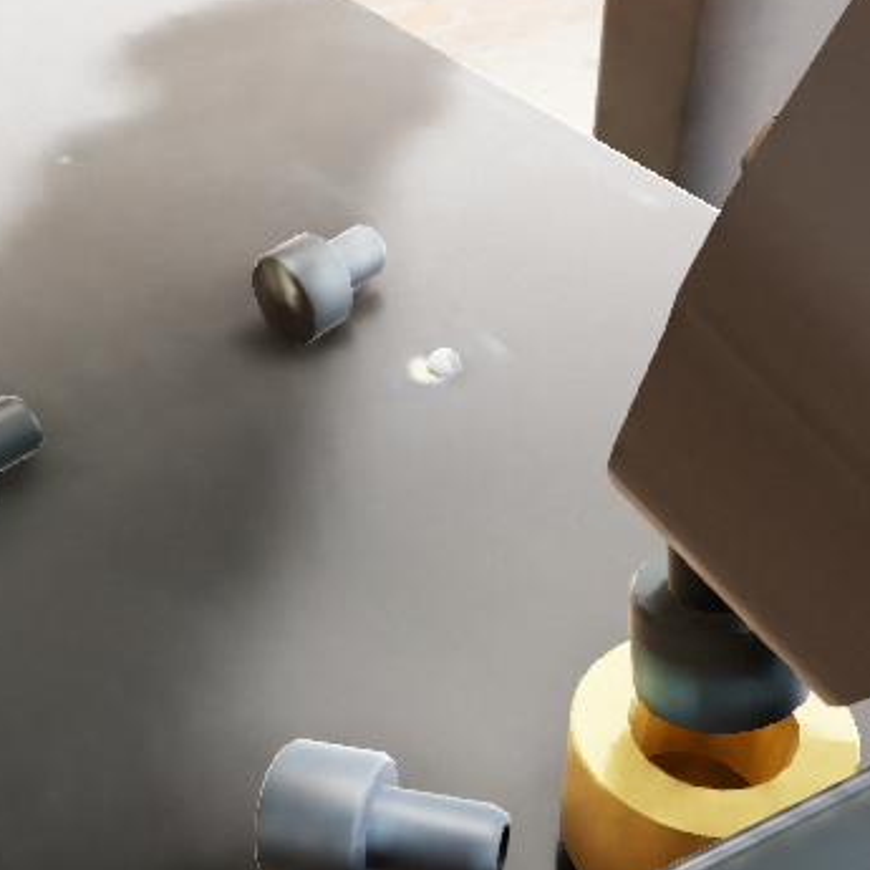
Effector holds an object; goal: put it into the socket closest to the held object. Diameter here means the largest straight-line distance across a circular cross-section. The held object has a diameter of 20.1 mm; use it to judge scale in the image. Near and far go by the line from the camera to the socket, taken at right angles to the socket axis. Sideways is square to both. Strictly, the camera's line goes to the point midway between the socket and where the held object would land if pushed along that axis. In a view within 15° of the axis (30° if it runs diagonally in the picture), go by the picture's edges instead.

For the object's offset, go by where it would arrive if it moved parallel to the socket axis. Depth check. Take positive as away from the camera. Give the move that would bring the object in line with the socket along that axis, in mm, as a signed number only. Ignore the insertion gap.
+1.9
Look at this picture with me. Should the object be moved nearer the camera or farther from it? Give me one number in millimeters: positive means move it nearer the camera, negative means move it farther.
-1.9 mm
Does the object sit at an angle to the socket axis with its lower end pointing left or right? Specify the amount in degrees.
Right, 11°
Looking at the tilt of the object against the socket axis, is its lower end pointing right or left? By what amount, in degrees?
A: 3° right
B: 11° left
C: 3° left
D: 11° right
D
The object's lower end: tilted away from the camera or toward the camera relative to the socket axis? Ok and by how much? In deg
Toward, 3°
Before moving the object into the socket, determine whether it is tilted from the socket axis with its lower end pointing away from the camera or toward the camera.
Toward
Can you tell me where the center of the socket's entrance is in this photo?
(712,723)
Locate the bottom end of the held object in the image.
(721,680)
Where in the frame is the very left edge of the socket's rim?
(630,701)
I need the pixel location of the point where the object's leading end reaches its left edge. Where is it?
(634,671)
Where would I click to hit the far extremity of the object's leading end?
(738,627)
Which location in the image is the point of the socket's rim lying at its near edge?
(694,786)
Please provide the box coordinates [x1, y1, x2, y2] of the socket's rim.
[628, 663, 799, 790]
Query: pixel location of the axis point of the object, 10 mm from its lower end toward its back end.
(723,610)
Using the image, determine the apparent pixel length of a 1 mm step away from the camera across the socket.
5.9
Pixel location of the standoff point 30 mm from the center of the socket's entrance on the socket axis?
(771,528)
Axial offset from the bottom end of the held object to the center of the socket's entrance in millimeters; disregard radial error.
9.6 mm
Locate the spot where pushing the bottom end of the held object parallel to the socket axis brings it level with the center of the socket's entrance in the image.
(705,733)
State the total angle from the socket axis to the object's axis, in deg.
11°
